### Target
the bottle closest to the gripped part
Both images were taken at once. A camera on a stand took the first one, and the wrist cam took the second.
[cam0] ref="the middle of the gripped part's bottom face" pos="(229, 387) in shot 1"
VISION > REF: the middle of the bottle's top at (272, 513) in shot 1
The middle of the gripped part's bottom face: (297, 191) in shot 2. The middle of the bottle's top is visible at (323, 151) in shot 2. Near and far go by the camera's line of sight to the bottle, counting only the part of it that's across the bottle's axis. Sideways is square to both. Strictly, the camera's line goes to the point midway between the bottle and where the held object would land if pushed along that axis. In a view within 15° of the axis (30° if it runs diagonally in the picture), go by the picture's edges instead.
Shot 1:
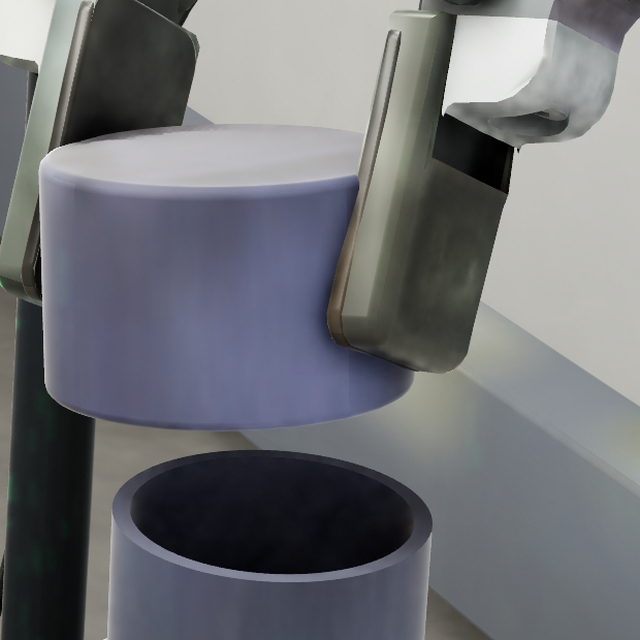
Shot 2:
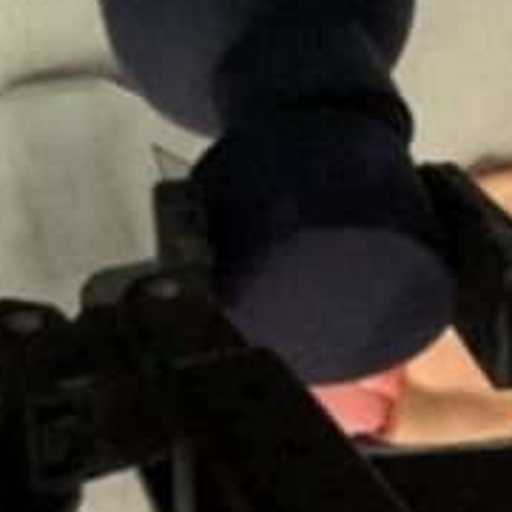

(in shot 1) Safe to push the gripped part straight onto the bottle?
Not yet. Swing the gripped part's back end 4 degrees right and 8 degrees toward the camera, pivoting on its leading end. Move the gripped part 5.6 mm right and 8.6 mm toward the camera. Then guide it straight on.
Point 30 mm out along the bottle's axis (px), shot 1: (285, 265)
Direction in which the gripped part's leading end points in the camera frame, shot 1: [0.02, 0.98, 0.20]
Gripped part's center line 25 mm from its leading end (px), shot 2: (325, 303)
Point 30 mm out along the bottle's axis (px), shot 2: (380, 280)
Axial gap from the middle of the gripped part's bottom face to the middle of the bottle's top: 11.7 mm
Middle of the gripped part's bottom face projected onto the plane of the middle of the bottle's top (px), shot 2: (278, 144)
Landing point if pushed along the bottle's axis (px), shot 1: (225, 480)
